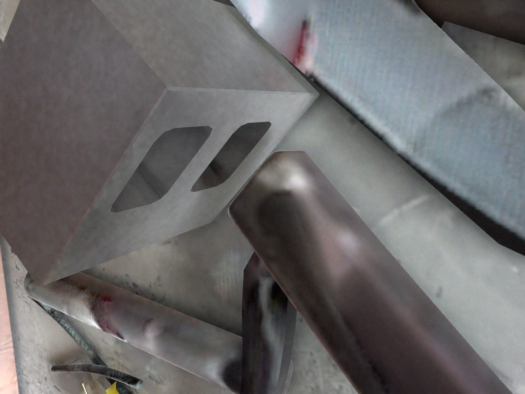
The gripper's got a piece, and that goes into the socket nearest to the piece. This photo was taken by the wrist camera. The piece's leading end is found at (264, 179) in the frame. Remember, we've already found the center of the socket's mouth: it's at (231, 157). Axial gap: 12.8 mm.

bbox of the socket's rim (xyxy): [185, 120, 275, 194]
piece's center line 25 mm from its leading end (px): (309, 235)
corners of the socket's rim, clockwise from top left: (240, 123), (275, 120), (223, 184), (185, 194)
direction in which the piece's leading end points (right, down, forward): [-0.59, -0.74, 0.34]
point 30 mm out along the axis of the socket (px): (289, 222)
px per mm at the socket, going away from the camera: 1.0
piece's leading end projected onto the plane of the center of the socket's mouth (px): (240, 152)
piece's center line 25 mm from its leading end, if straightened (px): (313, 234)
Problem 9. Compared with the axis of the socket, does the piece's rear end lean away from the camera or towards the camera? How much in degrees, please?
7 deg towards
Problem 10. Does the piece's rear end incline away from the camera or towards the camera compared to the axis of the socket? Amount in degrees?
7 deg towards
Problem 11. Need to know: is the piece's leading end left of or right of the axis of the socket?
right
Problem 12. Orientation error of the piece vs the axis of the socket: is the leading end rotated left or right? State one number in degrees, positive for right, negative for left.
2
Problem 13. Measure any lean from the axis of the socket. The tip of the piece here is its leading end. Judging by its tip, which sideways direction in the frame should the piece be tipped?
Left
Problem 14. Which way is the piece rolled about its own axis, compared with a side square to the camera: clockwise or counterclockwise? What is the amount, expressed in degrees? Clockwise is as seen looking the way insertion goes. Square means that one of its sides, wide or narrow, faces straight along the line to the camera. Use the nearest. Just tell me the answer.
28 deg counterclockwise
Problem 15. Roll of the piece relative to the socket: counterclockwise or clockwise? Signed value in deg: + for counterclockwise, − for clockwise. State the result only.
0
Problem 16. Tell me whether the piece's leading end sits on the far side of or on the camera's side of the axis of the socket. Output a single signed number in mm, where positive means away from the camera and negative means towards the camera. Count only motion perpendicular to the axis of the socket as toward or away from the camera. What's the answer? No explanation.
2.3
